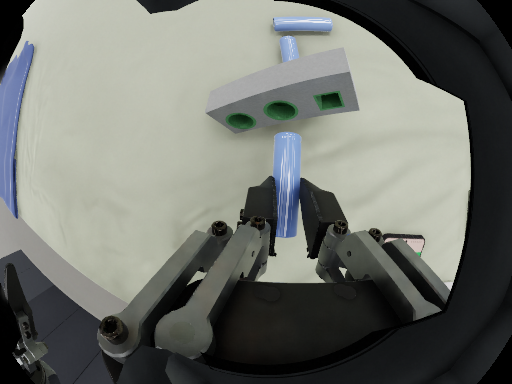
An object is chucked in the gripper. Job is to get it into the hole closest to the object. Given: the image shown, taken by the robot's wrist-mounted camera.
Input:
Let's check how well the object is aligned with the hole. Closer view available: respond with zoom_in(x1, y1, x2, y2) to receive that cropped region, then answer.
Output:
zoom_in(190, 90, 350, 250)
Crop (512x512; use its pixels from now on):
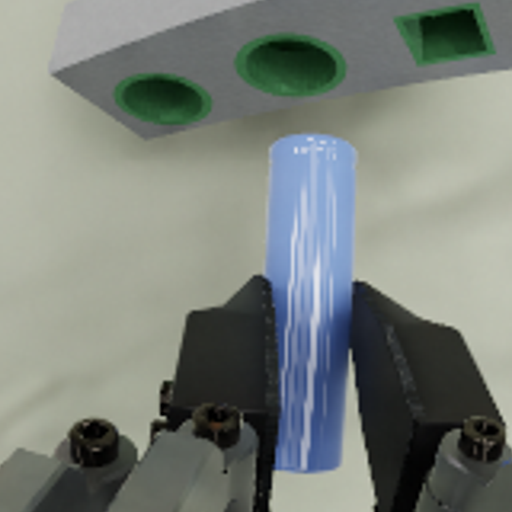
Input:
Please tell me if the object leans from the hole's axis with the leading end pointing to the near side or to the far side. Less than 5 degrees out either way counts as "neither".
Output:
Near side
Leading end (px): [313, 146]
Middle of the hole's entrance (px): [290, 67]
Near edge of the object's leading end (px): [315, 131]
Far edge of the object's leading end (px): [311, 159]
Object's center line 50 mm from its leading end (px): [302, 391]
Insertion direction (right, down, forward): [0.10, -0.97, 0.21]
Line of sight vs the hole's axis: 55 degrees
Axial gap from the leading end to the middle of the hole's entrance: 19.8 mm
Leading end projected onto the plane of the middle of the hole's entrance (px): [316, 69]
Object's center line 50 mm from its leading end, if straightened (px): [298, 389]
